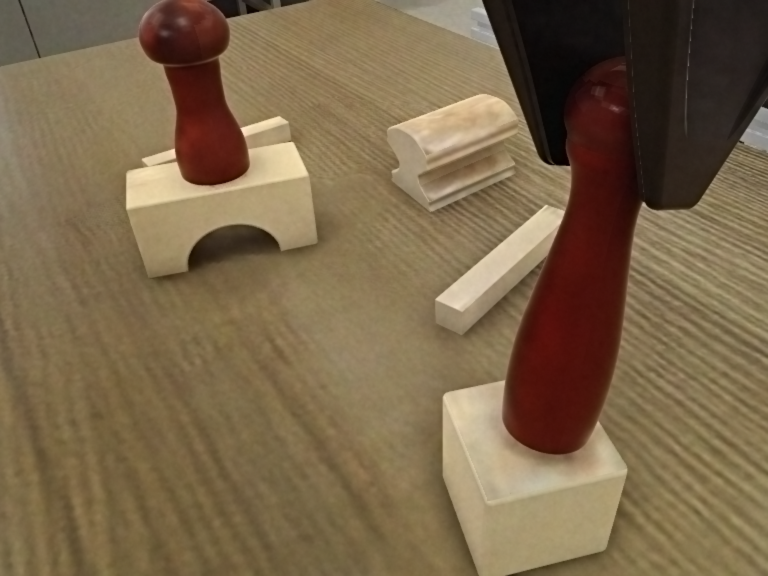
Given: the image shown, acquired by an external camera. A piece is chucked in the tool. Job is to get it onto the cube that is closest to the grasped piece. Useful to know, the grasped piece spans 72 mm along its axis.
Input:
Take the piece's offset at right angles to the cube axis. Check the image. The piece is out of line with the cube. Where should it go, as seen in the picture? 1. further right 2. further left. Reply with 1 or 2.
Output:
2
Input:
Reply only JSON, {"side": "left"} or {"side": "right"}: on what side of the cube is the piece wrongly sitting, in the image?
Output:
{"side": "right"}
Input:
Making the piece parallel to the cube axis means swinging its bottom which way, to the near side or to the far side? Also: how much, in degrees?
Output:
7° to the far side
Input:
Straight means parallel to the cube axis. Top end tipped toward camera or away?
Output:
away
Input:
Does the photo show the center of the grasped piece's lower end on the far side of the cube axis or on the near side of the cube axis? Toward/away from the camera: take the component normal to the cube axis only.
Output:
near side
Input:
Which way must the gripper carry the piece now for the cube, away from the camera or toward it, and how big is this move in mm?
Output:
Away from the camera, 1.7 mm.
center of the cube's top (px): (529, 426)
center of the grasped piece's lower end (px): (545, 424)
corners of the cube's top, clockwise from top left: (441, 390), (565, 364), (631, 466), (486, 500)
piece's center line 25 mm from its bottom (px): (572, 321)
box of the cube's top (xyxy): [441, 364, 631, 500]
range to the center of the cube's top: 14.6 cm
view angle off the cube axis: 42°
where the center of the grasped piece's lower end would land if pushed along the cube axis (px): (543, 434)
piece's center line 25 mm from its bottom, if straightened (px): (557, 329)
